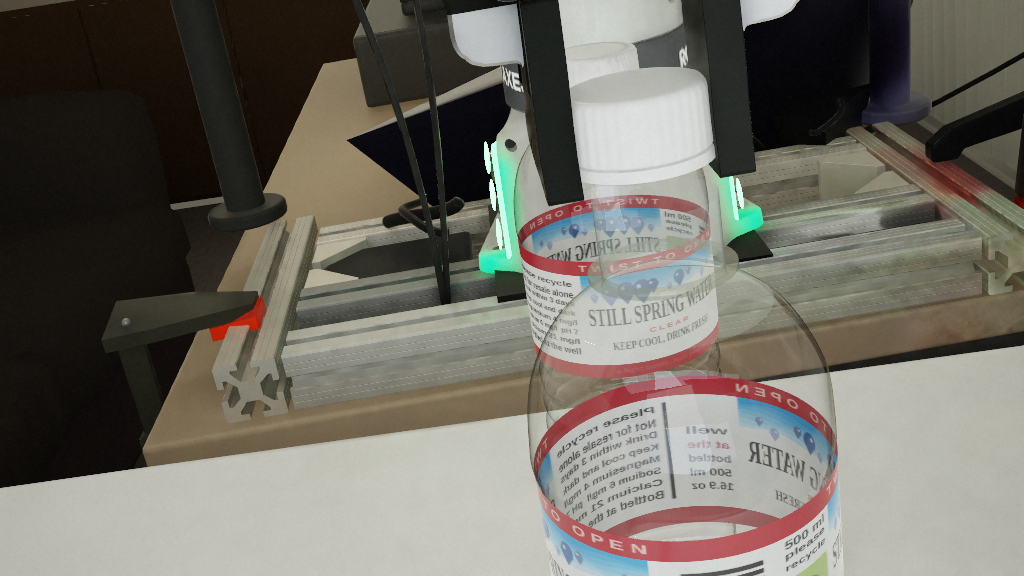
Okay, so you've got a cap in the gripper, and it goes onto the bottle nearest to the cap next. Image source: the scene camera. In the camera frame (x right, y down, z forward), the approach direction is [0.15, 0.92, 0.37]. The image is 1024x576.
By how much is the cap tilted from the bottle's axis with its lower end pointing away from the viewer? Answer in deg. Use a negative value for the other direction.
0
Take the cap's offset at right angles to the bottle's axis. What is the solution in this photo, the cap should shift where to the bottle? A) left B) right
B
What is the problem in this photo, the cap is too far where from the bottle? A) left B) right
A
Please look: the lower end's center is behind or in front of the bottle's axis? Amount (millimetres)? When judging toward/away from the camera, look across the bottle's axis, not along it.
In front, 0.7 mm
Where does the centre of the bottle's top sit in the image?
[661, 263]
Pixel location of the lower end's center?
[641, 160]
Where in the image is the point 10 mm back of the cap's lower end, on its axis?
[635, 109]
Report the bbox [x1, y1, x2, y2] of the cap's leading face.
[567, 138, 716, 184]
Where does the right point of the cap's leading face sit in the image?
[716, 150]
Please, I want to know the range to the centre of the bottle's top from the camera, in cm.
22.7 cm
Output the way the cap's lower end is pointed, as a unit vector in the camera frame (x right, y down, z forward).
[0.15, 0.91, 0.37]
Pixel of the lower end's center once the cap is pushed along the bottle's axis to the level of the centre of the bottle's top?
[652, 265]
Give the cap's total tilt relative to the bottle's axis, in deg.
1°
